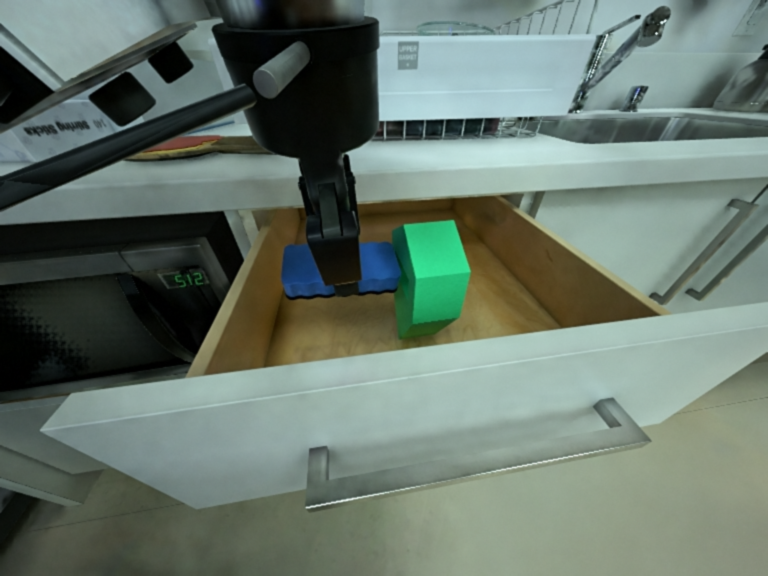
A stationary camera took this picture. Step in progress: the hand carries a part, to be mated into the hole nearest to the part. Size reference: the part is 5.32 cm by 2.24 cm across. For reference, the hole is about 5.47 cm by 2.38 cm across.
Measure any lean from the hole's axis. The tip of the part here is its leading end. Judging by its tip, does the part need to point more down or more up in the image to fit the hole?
up
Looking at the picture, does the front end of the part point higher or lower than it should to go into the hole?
lower
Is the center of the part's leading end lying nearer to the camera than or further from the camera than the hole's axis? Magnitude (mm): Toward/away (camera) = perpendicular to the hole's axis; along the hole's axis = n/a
Can't tell exactly from this view: probably between 9 mm nearer and 11 mm further. A closer look or another angle would help.
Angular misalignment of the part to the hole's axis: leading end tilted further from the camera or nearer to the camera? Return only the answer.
Further
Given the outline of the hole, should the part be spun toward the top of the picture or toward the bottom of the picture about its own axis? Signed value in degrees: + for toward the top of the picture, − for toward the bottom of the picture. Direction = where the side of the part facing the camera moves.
12
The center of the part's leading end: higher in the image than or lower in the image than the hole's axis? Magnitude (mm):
Higher, 8 mm
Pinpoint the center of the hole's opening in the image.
x=401, y=273
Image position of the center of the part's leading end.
x=395, y=266
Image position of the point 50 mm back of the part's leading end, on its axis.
x=345, y=268
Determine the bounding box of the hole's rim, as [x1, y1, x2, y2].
[394, 249, 408, 300]
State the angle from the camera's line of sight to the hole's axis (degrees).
78 deg
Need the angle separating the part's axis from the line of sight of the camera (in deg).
75 deg
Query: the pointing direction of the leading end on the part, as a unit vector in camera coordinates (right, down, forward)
[0.98, -0.07, 0.21]
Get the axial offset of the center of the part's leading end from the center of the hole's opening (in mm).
3 mm
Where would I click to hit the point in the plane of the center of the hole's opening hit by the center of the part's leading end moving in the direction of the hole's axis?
x=398, y=265
